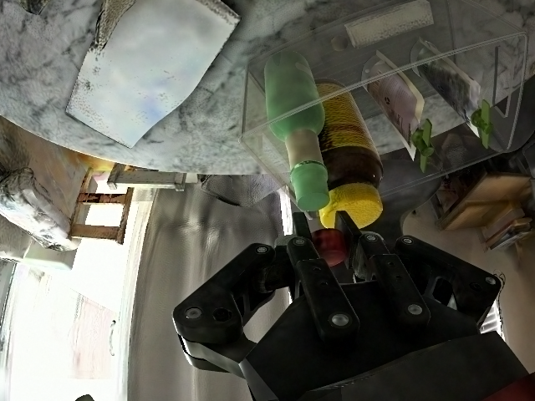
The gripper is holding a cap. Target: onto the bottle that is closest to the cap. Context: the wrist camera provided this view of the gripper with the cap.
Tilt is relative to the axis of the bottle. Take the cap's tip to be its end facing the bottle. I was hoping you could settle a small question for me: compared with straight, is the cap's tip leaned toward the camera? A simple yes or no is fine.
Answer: No

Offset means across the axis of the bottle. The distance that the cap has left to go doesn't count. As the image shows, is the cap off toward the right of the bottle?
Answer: Yes
